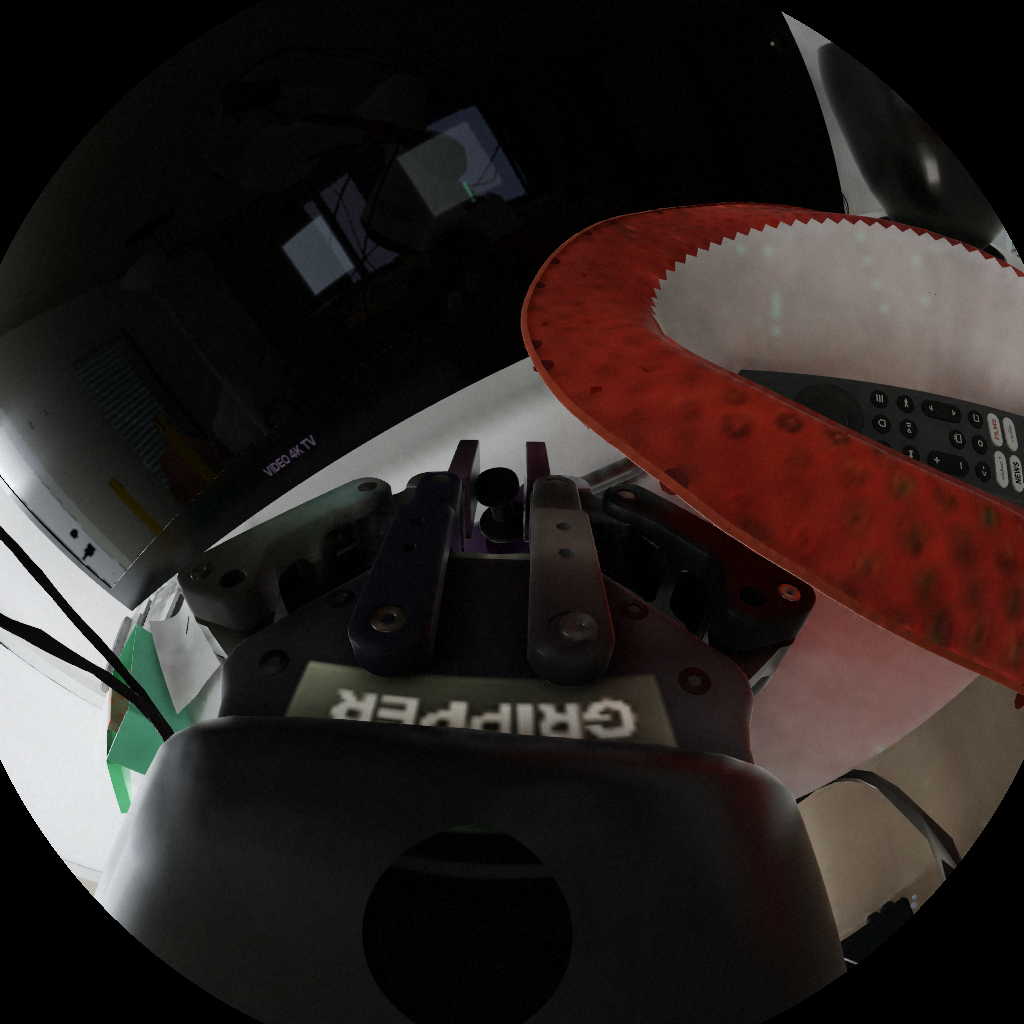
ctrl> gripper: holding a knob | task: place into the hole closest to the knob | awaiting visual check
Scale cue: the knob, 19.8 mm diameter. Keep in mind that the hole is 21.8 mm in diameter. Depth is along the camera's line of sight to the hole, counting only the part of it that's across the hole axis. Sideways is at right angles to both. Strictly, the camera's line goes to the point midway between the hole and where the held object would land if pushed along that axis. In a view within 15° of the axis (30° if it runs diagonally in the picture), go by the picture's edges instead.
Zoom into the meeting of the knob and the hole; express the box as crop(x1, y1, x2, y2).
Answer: crop(430, 450, 550, 570)
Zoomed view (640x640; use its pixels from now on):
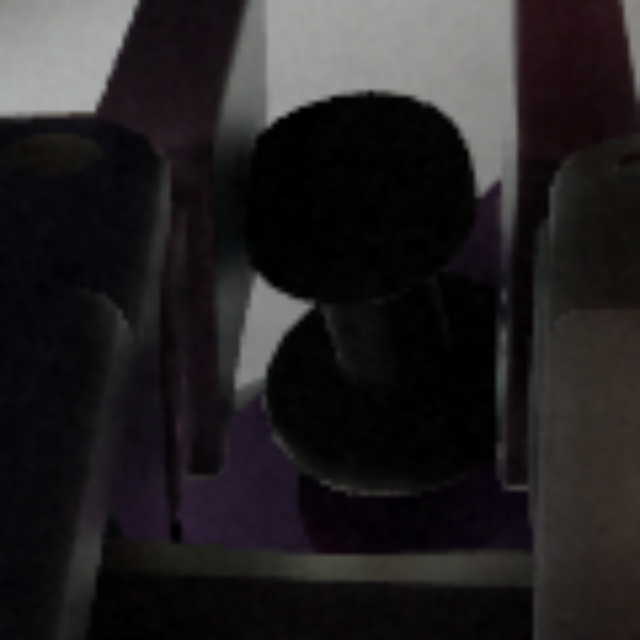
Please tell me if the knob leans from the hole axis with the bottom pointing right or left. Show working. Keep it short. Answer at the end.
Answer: Bottom at (406, 394)
20 mm back along its center line: (352, 188)
If it were straight, that would be at (270, 216)
The difference has a component of 81.9 px right
At about 15.31 px/mm, that's 81.9 / 15.31 = 5.3 mm
Its back end leans asin(5.3 / 20) = 15° that way, so its bottom points left
=> Left
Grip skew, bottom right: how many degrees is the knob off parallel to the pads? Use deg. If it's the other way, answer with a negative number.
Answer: 11
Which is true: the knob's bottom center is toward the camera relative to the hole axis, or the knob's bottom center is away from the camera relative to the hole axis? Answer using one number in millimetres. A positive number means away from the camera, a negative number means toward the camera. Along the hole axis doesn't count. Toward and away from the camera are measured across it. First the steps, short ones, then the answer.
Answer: Bottom at (406, 394), hole at (429, 449)
Gap along the axis ≈ 4.5 mm
Pushed straight in, it lands at (433, 430)
Its miss has a component of 12.9 px away from the camera
Scale that way ≈ 9.59 px/mm
Offset = 12.9 / 9.59 = 1.3 mm
=> 1.3
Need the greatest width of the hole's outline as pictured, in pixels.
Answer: 301 px
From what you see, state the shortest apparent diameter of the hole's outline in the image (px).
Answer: 211 px
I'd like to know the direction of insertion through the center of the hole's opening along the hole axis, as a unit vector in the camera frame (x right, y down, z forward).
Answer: [0.44, 0.60, 0.67]
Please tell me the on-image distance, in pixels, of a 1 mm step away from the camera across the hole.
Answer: 9.7
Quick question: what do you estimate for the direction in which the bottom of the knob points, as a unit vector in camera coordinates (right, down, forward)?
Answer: [0.17, 0.69, 0.70]
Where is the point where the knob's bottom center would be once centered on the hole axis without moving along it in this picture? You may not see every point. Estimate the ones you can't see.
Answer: (401, 413)
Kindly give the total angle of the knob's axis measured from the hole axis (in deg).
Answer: 16°
